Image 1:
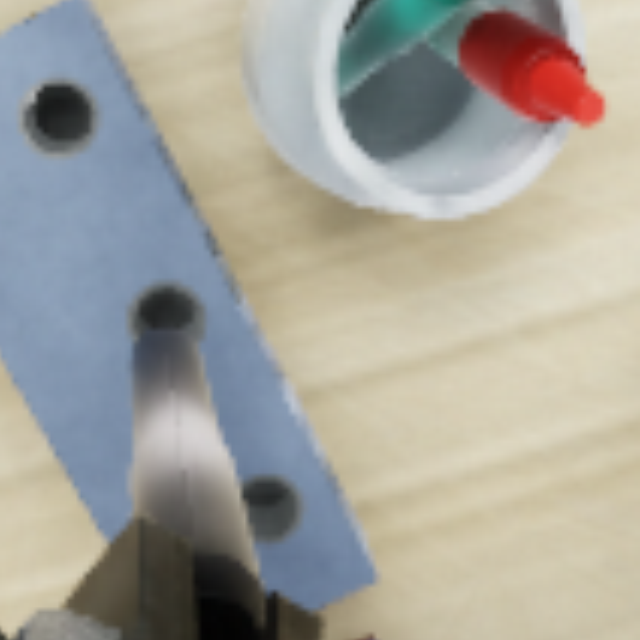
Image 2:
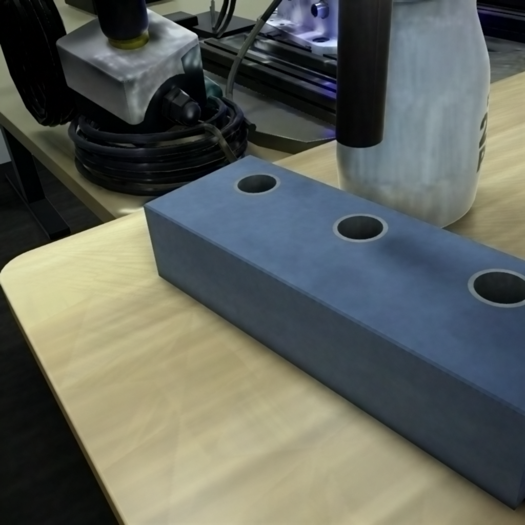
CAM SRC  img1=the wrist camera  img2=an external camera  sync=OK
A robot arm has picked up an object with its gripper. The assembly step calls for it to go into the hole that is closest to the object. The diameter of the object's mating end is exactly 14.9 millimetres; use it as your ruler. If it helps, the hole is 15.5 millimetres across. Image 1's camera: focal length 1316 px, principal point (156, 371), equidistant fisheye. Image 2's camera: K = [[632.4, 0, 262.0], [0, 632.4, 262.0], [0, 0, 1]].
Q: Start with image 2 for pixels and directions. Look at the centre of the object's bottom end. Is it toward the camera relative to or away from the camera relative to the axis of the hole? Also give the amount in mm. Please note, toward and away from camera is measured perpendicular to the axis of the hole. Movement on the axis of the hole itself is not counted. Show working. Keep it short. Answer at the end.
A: Image 2: leading end at (359, 139), hole at (360, 227)
Image 1: leading end at (165, 361), hole at (166, 321)
Let g be the gap along the axis, d the offset away from image 2's camera, and s the offset to the right in image 2
s ≈ -0.2 mm
In image 2 it looks 27.6 mm out along the axis: 0.85 g + 0.52 d = 27.6
In image 1 it looks 8.2 mm out along the axis: 0.25 g - 0.9 d + 0.36 s = 8.2
Solving: g = 32.6 mm, d = -0.1 mm
=> Toward, 0.1 mm

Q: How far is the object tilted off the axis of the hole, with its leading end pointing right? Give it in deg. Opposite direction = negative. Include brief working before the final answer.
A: Leading end at (359, 139)
30 mm back along its center line: (363, 41)
If it were straight, that would be at (358, 41)
The difference has a component of 4.7 px right
At about 3.53 px/mm, that's 4.7 / 3.53 = 1.3 mm
Its back end leans asin(1.3 / 30) = 2° that way, so its leading end points left
=> -2
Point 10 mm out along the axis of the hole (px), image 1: (166, 332)
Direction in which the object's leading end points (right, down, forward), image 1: [-0.04, -0.30, 0.95]
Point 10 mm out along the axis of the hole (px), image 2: (360, 201)
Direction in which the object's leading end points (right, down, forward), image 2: [0.04, 0.83, 0.56]
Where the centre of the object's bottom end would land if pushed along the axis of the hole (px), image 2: (359, 227)
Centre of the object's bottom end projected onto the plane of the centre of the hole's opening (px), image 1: (165, 321)
